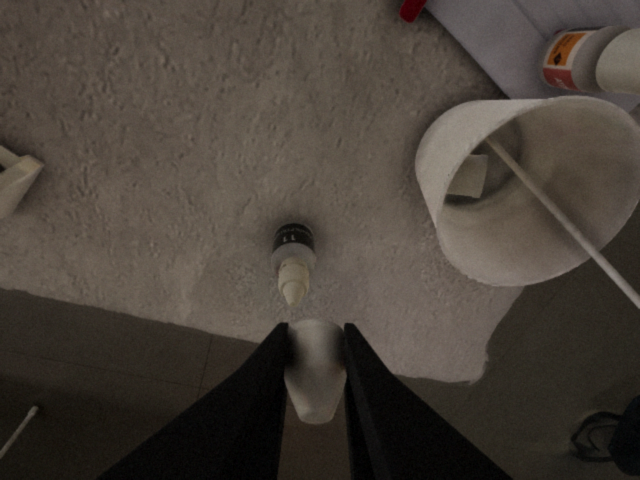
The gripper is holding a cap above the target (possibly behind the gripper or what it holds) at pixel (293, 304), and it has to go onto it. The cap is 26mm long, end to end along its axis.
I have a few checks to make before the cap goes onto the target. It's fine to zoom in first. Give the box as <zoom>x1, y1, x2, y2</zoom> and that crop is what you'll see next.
<zoom>160, 210, 400, 450</zoom>
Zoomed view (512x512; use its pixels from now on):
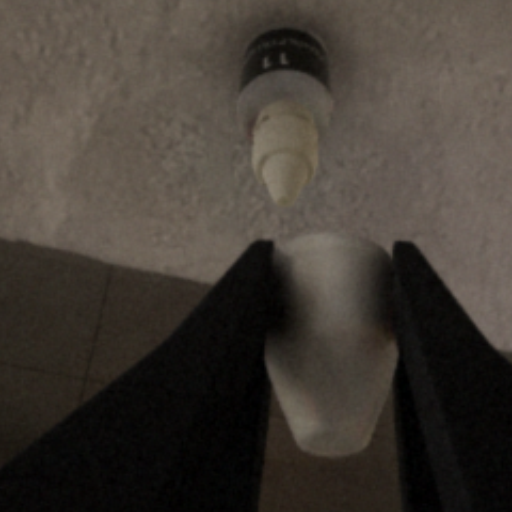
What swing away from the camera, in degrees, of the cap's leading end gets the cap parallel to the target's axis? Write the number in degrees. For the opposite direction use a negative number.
13
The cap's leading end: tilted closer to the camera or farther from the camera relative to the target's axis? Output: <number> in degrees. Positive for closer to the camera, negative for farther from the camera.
13
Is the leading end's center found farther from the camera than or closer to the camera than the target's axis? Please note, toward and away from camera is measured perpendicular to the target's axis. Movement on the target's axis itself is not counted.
closer
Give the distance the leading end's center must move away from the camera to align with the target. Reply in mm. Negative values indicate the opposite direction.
9.3
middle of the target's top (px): (284, 202)
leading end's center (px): (330, 267)
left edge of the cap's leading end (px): (266, 267)
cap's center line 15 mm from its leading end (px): (331, 363)
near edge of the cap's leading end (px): (332, 230)
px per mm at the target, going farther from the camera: 4.1
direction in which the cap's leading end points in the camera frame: [-0.03, -0.67, 0.74]
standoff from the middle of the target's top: 26.2 mm
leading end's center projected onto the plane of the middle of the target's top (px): (327, 163)
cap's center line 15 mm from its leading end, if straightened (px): (332, 349)
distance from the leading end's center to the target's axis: 12.2 mm
